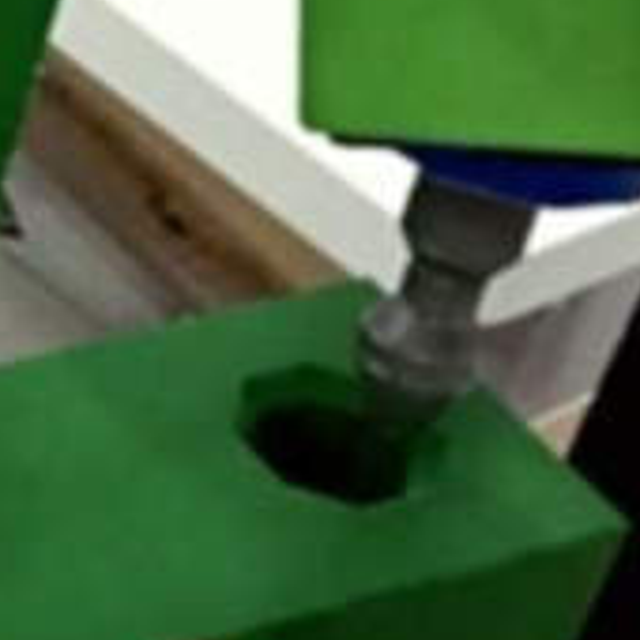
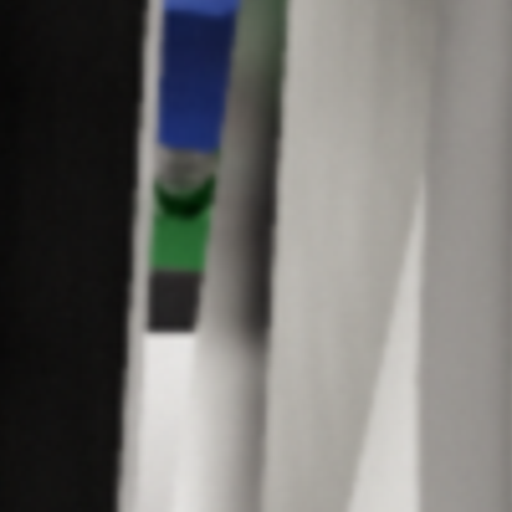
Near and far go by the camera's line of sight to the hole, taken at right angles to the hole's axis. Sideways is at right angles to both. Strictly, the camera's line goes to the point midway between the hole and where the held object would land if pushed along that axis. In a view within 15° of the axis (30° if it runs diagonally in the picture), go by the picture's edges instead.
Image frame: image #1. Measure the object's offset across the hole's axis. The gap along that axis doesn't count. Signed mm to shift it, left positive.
2 mm
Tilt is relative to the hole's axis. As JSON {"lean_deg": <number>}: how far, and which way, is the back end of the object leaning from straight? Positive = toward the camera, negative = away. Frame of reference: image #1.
{"lean_deg": -13}
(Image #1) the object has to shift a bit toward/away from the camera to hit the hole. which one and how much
away, 1 mm
